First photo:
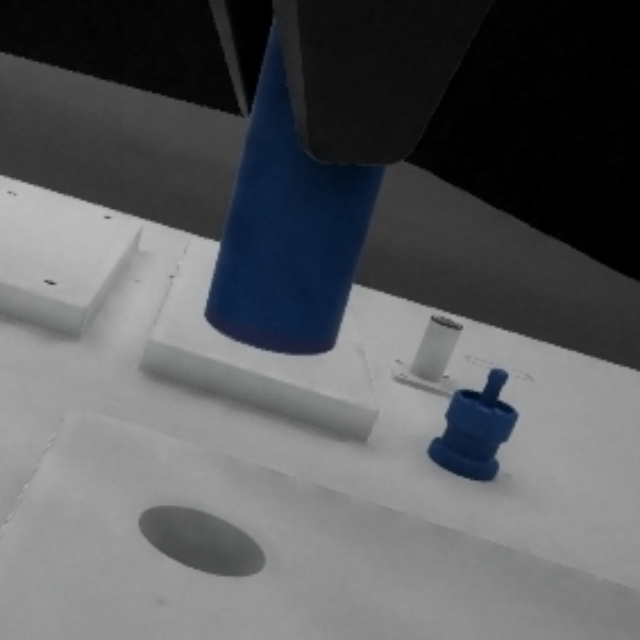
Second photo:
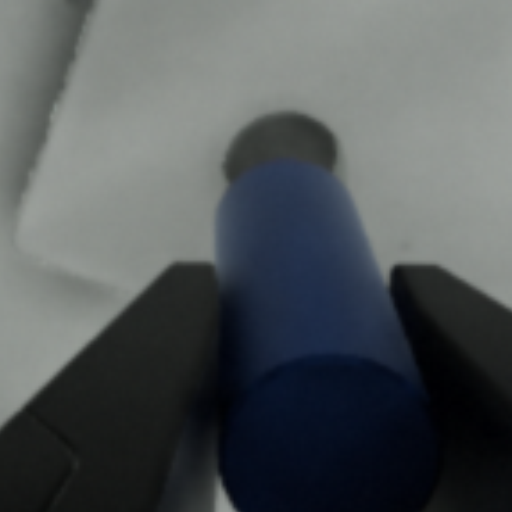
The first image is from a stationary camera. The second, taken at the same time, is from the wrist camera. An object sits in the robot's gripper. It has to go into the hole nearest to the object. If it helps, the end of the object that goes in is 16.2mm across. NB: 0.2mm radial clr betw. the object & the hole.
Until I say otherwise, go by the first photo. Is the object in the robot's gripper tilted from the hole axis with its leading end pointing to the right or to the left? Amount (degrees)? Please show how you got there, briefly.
Leading end at (268, 332)
20 mm back along its center line: (311, 169)
If it were straight, that would be at (325, 172)
The difference has a component of 13.9 px to the left
At about 8.83 px/mm, that's 13.9 / 8.83 = 1.6 mm
Its back end leans asin(1.6 / 20) = 5° that way, so its leading end points to the right
Answer: Right, 5°
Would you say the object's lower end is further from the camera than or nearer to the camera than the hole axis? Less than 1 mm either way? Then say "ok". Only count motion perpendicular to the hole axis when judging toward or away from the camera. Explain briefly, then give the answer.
The first photo: leading end at (268, 332), hole at (202, 539)
The second photo: leading end at (286, 226), hole at (284, 173)
Let g be the gap along the axis, d the offset away from the first photo's camera, and s the offset to the right in the first photo
s ≈ -0.9 mm
In the first photo it looks 26.1 mm out along the axis: 0.9 g + 0.43 d = 26.1
In the second photo it looks 5.6 mm out along the axis: 0.21 g - 0.68 d - 0.7 s = 5.6
Solving: g = 28.3 mm, d = 1.4 mm
Answer: Further
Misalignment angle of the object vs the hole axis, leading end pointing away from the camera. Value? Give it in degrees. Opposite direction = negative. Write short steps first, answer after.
If it were straight, the object would be seen about 76° from end-on
It's seen about 74° from end-on
Its back end leans 76 - 74 = 2° nearer to the camera, so its leading end points further from the camera
Answer: 2
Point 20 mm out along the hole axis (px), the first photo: (252, 399)
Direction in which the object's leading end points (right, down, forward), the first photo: [-0.18, 0.92, 0.36]
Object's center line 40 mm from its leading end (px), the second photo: (317, 392)
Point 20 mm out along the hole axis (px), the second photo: (295, 207)
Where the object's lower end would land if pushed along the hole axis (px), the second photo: (272, 175)
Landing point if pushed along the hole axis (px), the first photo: (196, 532)
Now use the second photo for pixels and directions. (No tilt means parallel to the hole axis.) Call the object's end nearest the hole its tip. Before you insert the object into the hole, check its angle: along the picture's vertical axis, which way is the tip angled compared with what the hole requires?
Up
